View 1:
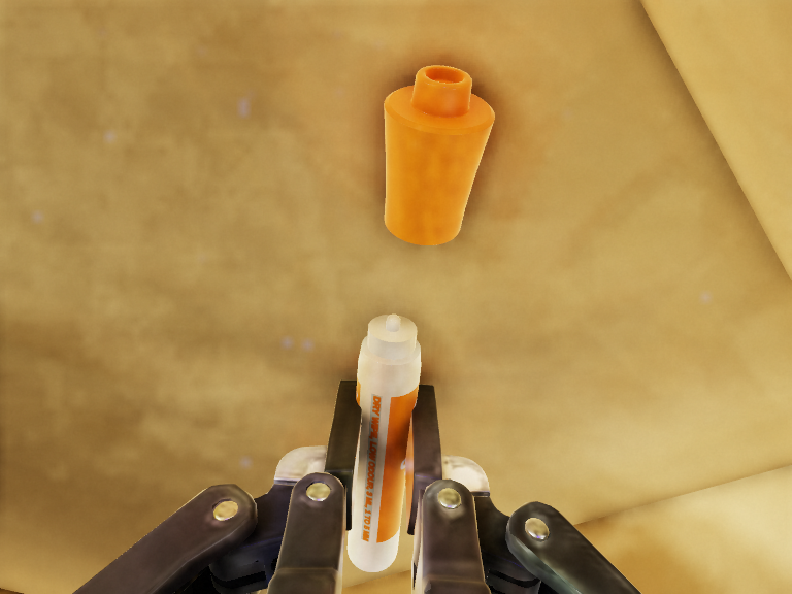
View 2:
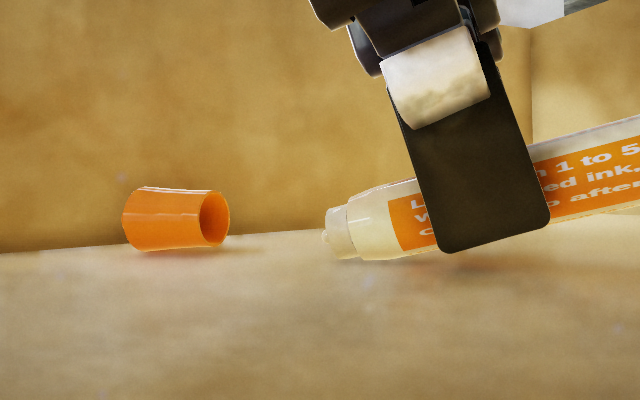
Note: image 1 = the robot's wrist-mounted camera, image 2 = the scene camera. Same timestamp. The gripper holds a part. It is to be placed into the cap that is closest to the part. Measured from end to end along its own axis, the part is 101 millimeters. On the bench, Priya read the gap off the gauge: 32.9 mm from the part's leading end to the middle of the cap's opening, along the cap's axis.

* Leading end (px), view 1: (393, 315)
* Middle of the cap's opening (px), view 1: (422, 221)
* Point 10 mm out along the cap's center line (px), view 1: (416, 259)
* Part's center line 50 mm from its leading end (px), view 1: (381, 450)
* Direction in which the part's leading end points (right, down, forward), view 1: [0.08, -0.85, -0.52]
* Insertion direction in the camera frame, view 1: [0.09, -0.71, -0.70]
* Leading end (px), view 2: (322, 237)
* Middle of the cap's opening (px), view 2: (214, 218)
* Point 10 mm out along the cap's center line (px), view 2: (246, 218)
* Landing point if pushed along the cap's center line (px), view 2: (208, 236)
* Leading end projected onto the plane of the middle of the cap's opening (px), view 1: (407, 206)
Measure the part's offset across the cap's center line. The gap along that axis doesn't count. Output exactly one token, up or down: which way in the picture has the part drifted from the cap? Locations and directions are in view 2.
down
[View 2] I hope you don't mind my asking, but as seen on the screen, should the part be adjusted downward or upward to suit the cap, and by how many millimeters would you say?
Upward, 5 mm
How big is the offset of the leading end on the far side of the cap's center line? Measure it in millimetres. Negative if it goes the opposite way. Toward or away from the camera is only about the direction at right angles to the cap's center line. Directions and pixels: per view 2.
-3
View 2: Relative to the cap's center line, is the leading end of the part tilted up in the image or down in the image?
Down
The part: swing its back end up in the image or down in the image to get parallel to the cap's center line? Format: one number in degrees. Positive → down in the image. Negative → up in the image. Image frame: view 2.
13
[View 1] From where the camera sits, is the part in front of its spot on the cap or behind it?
behind
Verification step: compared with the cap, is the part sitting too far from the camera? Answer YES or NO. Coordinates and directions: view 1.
YES
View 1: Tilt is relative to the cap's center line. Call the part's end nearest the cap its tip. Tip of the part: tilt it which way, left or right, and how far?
2° to the right
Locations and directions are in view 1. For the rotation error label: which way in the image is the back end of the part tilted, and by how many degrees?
Right, 2°
